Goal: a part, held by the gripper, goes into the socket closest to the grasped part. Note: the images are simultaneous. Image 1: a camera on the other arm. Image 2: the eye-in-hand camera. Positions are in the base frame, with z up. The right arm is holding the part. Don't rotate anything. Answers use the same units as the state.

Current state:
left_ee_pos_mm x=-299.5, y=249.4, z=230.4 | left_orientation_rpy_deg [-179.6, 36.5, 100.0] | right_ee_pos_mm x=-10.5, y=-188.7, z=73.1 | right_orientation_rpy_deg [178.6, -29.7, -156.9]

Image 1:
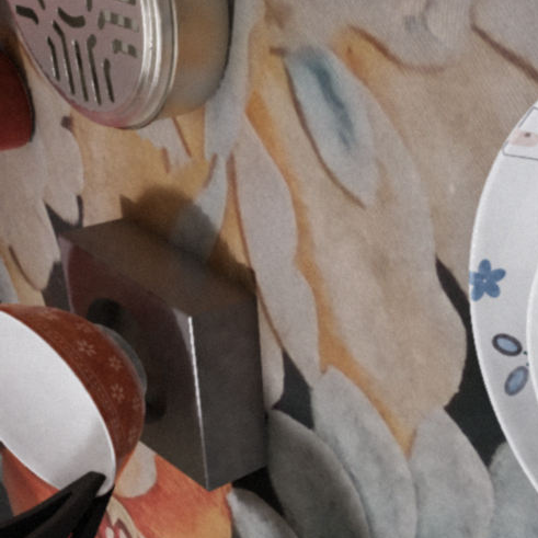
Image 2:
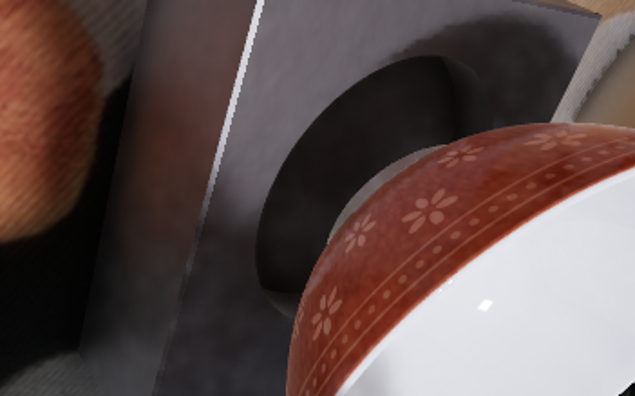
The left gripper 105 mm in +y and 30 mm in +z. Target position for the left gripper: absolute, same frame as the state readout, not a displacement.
x=-299.5, y=354.4, z=260.4

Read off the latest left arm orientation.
[-179.6, 36.5, 100.0]
